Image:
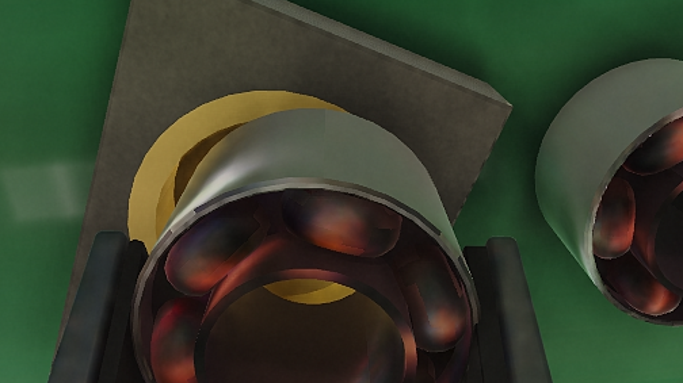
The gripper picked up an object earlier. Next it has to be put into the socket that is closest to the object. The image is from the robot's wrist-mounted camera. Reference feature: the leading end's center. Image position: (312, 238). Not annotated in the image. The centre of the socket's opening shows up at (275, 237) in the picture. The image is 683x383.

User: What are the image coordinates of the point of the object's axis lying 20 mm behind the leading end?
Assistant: (309, 296)
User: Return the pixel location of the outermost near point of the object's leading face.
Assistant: (328, 108)
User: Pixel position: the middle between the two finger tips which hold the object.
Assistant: (309, 294)
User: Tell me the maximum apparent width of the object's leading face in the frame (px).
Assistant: 263
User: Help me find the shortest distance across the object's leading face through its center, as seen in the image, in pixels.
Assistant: 237
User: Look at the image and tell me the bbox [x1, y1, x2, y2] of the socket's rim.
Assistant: [156, 120, 392, 336]
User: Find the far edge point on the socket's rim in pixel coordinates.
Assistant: (266, 335)
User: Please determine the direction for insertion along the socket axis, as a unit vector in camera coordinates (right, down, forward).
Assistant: [-0.02, -0.47, 0.88]
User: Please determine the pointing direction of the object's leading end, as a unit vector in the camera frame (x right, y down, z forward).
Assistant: [-0.02, -0.48, 0.88]
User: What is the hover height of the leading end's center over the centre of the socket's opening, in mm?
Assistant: 14.4
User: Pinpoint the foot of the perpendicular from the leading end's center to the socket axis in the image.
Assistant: (269, 271)
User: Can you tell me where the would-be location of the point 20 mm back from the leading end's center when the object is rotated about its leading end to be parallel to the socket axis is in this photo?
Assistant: (310, 295)
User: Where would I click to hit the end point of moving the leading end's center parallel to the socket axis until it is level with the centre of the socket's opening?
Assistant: (313, 207)
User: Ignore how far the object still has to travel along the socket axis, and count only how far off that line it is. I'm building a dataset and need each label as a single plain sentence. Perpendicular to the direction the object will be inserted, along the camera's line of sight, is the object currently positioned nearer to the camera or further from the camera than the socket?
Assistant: It is positioned nearer to the camera.
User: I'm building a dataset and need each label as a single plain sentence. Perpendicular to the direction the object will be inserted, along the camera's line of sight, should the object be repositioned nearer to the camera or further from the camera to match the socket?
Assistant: It should be repositioned further from the camera.
